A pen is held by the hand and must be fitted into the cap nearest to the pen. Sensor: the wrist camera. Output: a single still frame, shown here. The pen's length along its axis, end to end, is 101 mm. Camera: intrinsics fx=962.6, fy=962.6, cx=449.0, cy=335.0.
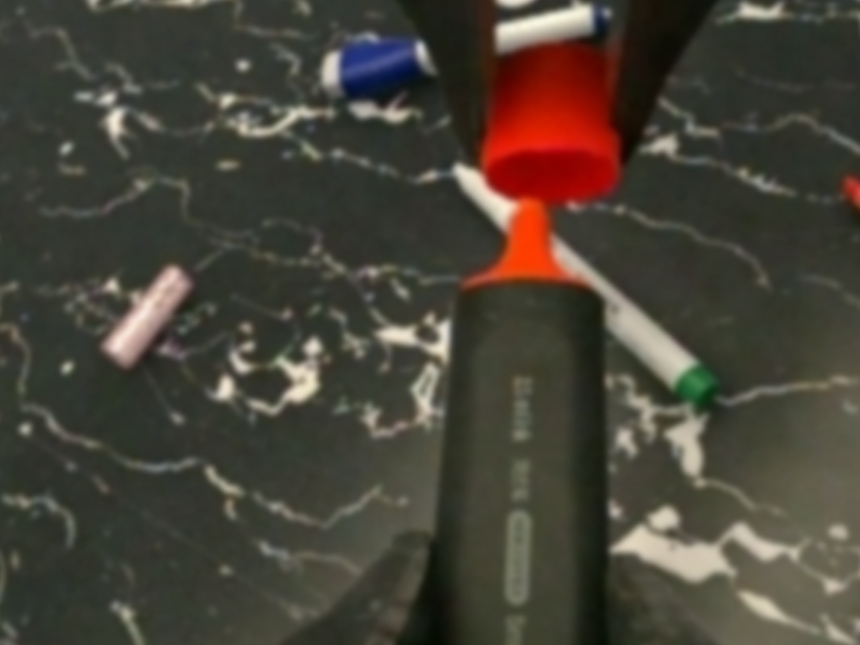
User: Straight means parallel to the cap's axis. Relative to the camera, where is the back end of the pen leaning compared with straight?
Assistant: Toward the camera

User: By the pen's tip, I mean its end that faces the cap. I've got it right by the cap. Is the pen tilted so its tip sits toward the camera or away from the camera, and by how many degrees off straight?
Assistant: Tip away from the camera, 3°

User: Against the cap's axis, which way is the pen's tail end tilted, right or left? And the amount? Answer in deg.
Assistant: 0°

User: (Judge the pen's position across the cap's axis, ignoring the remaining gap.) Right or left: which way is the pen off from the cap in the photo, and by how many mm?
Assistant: Left, 3.6 mm

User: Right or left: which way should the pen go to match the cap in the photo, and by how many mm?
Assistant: Right, 3.6 mm

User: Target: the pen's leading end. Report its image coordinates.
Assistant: (530, 198)

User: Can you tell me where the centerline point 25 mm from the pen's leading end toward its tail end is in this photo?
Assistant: (527, 297)

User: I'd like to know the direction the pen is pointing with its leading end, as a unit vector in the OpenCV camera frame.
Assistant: [0.07, -0.80, 0.60]

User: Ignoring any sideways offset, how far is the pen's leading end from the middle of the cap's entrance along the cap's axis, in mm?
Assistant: 5.7 mm

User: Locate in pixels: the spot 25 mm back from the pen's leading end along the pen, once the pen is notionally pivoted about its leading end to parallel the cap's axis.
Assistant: (526, 302)

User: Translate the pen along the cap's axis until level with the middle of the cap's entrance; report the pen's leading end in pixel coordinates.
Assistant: (531, 176)
